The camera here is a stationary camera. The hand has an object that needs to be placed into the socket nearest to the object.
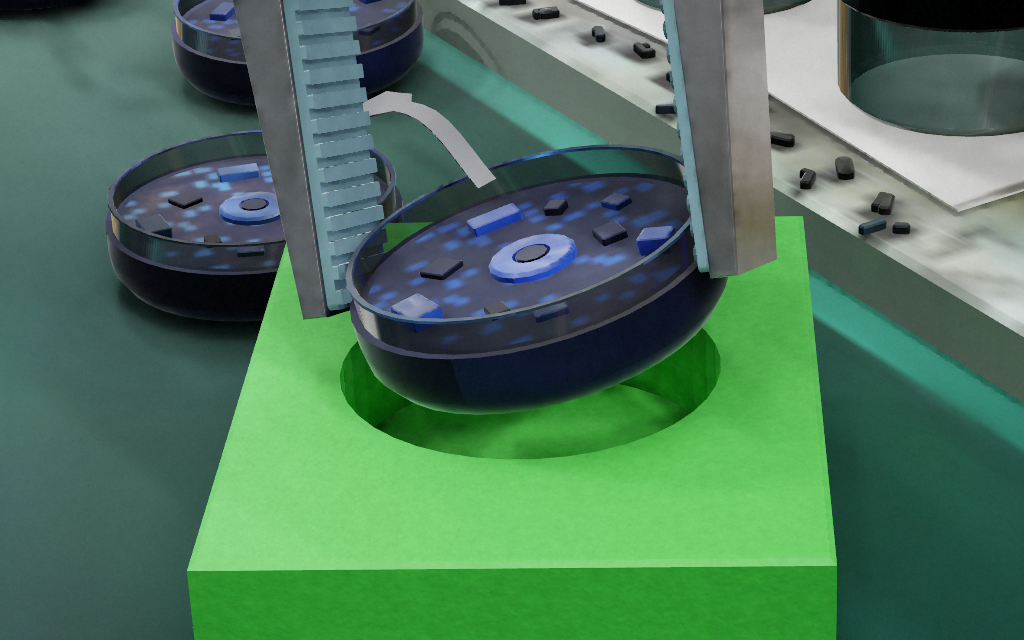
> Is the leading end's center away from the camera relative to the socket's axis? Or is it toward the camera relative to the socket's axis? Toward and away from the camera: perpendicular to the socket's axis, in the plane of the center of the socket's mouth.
Toward
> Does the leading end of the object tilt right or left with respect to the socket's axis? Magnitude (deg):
Right, 13°
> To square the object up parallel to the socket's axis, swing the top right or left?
Right
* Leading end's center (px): (554, 331)
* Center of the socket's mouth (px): (530, 366)
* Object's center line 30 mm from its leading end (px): (509, 179)
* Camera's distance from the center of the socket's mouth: 48.8 cm
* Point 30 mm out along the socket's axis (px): (523, 211)
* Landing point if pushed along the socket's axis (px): (555, 371)
